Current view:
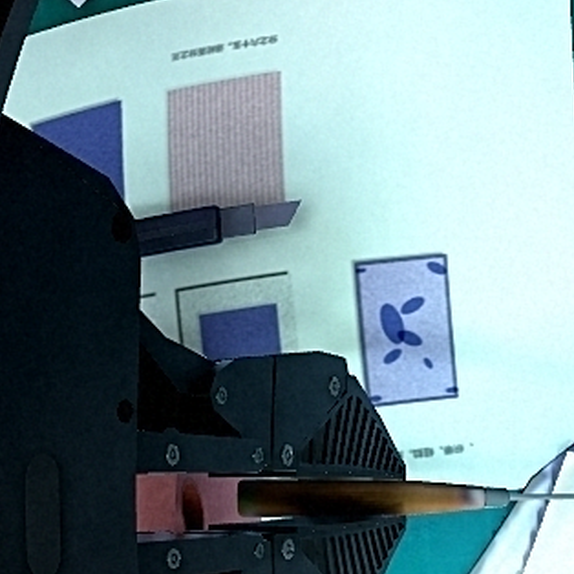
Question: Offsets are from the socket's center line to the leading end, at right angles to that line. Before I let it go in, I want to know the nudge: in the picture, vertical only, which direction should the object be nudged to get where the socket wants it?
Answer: Down

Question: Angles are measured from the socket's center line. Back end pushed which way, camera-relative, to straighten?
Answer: Toward the camera.

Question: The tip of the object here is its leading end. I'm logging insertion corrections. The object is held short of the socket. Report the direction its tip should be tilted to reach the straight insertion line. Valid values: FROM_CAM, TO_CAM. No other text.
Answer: FROM_CAM

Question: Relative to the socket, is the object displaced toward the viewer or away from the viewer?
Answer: Away from the viewer

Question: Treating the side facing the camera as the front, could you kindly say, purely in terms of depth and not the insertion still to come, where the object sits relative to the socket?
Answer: Behind it

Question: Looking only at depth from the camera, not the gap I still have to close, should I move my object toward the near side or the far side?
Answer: Toward the near side.

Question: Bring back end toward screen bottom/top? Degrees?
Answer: Toward screen top, 8°

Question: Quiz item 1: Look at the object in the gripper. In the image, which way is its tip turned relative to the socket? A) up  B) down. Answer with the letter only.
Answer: A

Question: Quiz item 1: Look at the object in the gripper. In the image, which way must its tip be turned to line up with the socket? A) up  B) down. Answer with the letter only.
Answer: B
